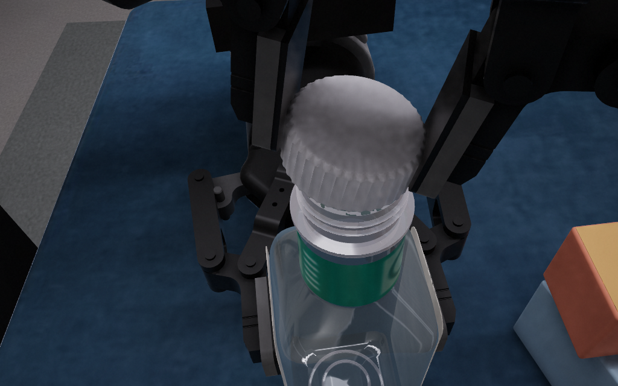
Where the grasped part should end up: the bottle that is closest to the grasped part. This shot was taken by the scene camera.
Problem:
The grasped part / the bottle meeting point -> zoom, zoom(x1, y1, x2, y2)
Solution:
zoom(230, 40, 470, 280)
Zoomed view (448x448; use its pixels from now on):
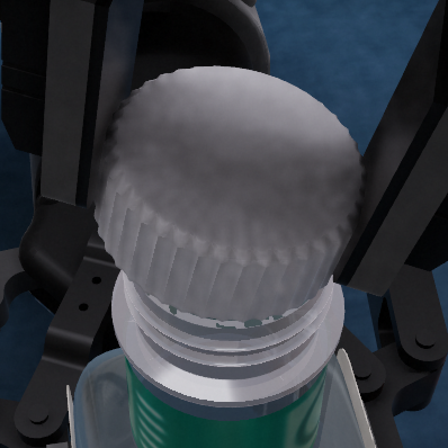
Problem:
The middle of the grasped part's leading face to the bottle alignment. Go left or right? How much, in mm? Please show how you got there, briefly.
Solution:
Lower end at [219, 218], bottle at [228, 245]
Gap along the axis ≈ 5.8 mm
Pushed straight on, it lands at [218, 243]
Its miss has a component of 9.9 px left
Scale that way ≈ 6.69 px/mm
Offset = 9.9 / 6.69 = 1.5 mm
So: right, 1.5 mm
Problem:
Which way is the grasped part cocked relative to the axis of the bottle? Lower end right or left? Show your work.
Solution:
Lower end at [219, 218]
10 mm back along its center line: [233, 171]
If it were straight, that would be at [219, 169]
The difference has a component of 14.6 px right
At about 7.31 px/mm, that's 14.6 / 7.31 = 2.0 mm
Its tail end leans asin(2.0 / 10) = 12° that way, so its lower end points left
So: left
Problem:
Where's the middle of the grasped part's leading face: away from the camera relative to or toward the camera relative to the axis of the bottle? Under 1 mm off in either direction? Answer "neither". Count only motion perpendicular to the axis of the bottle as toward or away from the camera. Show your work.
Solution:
Lower end at [219, 218], bottle at [228, 245]
Gap along the axis ≈ 5.8 mm
Pushed straight on, it lands at [218, 243]
Its miss has a component of 1.9 px away from the camera
Scale that way ≈ 5.11 px/mm
Offset = 1.9 / 5.11 = 0.4 mm
So: neither
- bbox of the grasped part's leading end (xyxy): [93, 126, 342, 324]
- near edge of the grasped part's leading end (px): [216, 323]
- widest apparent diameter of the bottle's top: 202 px
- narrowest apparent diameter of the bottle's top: 154 px
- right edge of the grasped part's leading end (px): [342, 235]
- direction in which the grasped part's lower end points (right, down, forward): [-0.15, 0.58, 0.80]
